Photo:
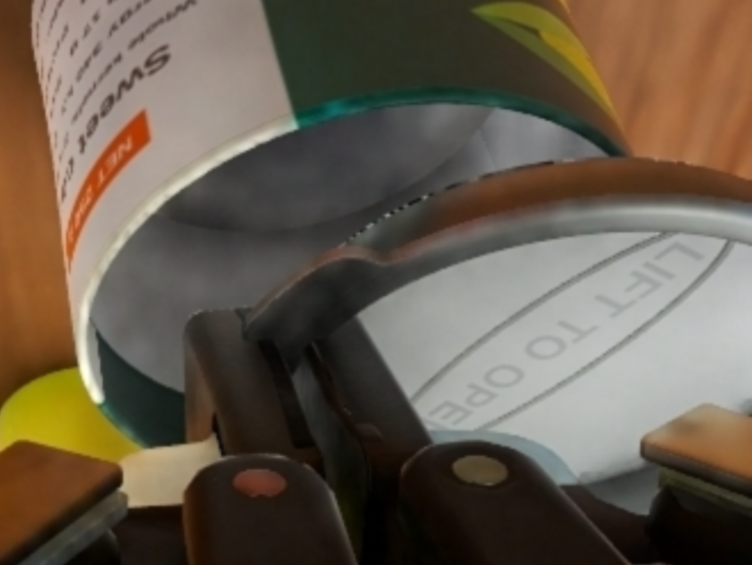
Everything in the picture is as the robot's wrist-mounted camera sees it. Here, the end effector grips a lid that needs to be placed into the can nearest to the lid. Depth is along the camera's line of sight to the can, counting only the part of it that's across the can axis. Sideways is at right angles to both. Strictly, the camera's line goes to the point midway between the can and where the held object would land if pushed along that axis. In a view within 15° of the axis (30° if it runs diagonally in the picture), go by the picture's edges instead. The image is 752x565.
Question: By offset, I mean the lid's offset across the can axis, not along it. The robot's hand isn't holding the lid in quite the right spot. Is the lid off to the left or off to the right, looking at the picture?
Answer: It's off to the right.

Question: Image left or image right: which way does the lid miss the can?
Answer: Image right

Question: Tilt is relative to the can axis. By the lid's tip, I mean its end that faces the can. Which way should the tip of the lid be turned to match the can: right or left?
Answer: Left

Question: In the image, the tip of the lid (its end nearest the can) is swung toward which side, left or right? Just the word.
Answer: right
